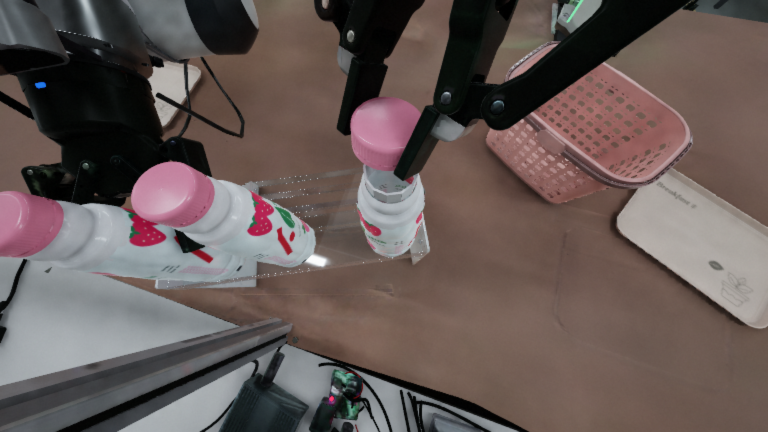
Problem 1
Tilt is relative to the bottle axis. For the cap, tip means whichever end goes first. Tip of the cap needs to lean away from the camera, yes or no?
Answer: Yes

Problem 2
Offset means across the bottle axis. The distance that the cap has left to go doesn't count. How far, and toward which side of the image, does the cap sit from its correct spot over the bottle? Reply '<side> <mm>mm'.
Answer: left 2mm

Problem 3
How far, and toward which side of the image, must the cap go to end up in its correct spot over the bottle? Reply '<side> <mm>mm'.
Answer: right 2mm

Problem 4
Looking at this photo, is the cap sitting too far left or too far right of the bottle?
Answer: It's sitting too far left.

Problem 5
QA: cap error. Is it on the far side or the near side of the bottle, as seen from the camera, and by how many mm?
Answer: Far side, 11 mm

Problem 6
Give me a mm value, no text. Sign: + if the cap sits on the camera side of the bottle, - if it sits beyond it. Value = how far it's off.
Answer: -11

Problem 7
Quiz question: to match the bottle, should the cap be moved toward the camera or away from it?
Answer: Toward it

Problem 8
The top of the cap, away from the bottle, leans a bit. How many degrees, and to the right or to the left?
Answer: 5° to the right

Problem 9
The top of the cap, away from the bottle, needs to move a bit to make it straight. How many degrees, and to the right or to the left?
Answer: 5° to the left
